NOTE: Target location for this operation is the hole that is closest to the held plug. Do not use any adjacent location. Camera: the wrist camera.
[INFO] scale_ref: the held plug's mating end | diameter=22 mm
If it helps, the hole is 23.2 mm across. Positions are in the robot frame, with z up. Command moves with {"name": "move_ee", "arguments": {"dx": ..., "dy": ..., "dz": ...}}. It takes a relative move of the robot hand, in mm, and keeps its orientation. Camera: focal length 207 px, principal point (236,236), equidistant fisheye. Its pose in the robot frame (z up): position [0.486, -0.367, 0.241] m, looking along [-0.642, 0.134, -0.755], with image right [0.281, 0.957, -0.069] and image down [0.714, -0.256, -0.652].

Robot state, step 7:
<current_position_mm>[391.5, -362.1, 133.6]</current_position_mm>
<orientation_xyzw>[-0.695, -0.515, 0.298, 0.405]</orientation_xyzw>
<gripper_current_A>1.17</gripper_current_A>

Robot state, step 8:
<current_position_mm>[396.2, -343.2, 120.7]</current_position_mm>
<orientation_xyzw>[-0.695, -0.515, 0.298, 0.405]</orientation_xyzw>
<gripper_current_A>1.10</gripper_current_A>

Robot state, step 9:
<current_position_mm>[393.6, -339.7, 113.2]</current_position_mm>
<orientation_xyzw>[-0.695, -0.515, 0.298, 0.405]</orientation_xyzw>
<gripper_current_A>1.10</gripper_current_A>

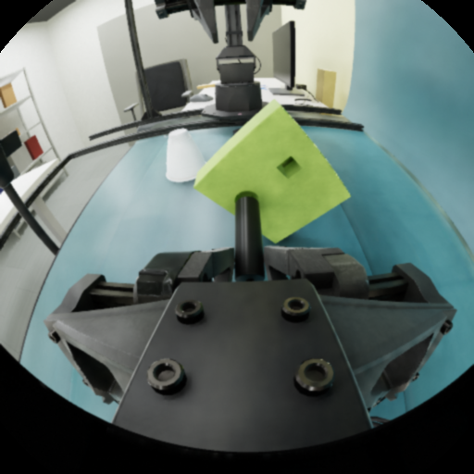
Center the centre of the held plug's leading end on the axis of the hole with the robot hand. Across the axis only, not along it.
{"name": "move_ee", "arguments": {"dx": 0.0, "dy": 0.0, "dz": -2.3}}
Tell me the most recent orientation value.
[-0.695, -0.515, 0.298, 0.405]
